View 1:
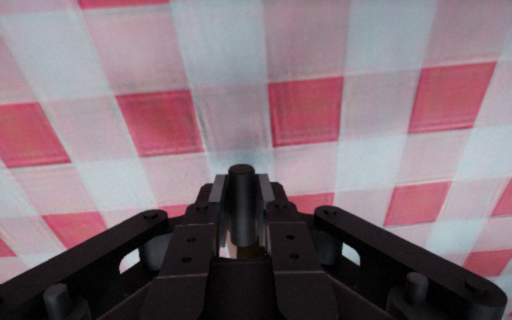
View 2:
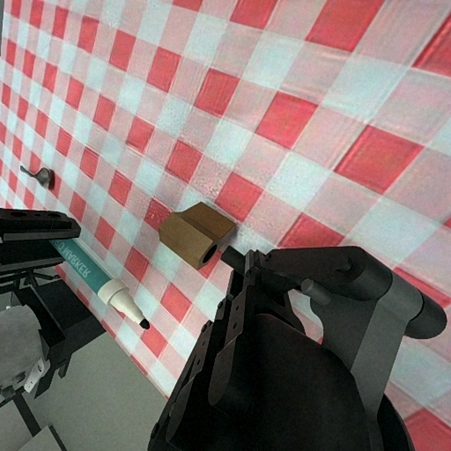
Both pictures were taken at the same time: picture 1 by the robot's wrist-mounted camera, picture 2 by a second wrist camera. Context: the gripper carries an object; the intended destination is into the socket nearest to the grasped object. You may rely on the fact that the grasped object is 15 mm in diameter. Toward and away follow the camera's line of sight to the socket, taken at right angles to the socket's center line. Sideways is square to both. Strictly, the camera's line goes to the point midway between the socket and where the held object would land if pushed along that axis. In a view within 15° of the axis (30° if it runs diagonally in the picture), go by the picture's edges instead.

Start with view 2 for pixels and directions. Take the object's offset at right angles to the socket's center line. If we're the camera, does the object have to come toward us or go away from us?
away from us

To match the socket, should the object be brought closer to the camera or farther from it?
Farther

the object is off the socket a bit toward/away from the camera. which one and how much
toward, 4.8 mm

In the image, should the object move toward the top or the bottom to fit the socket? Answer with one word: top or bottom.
bottom

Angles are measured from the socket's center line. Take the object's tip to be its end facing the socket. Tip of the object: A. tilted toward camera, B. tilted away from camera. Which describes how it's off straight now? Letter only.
A

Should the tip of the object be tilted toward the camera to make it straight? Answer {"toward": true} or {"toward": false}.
{"toward": false}
